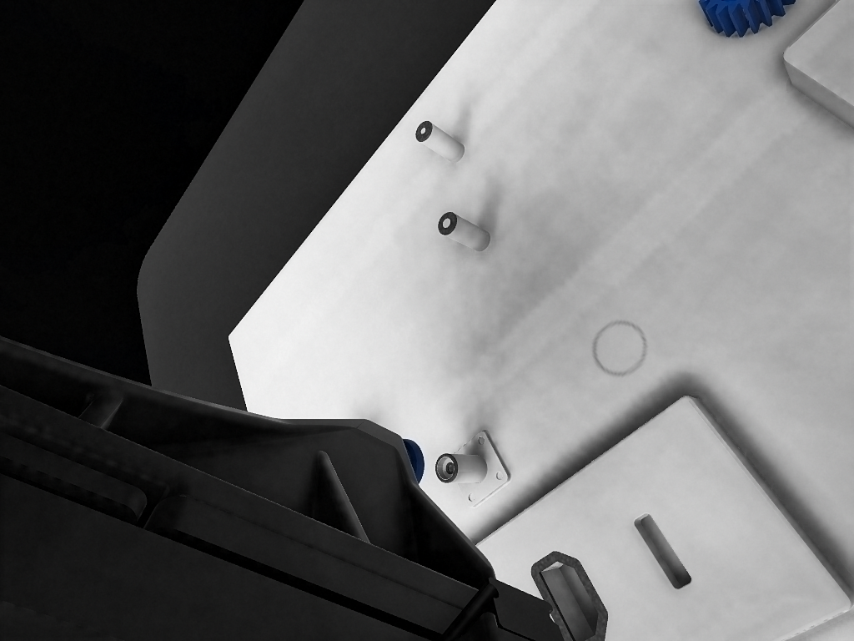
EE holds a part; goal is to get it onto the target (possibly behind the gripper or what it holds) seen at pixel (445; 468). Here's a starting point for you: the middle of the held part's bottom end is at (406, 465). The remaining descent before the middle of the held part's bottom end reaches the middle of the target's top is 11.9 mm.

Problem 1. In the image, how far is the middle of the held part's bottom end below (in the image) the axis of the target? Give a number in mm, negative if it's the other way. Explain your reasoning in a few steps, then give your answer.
Leading end at (406, 465), target at (445, 468)
Gap along the axis ≈ 11.9 mm
Pushed straight on, it lands at (433, 466)
Its miss has a component of 1.7 px up in the image
Scale that way ≈ 3.51 px/mm
Offset = 1.7 / 3.51 = 0.5 mm
Answer: -0.5
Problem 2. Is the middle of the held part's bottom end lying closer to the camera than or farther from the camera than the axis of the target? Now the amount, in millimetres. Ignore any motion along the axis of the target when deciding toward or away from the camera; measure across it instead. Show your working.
Leading end at (406, 465), target at (445, 468)
Gap along the axis ≈ 11.9 mm
Pushed straight on, it lands at (433, 466)
Its miss has a component of 11.9 px farther from the camera
Scale that way ≈ 2.61 px/mm
Offset = 11.9 / 2.61 = 4.6 mm
Answer: farther, 4.6 mm
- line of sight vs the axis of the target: 39°
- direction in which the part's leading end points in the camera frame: [0.66, 0.21, 0.72]
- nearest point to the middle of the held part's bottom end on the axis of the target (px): (418, 467)
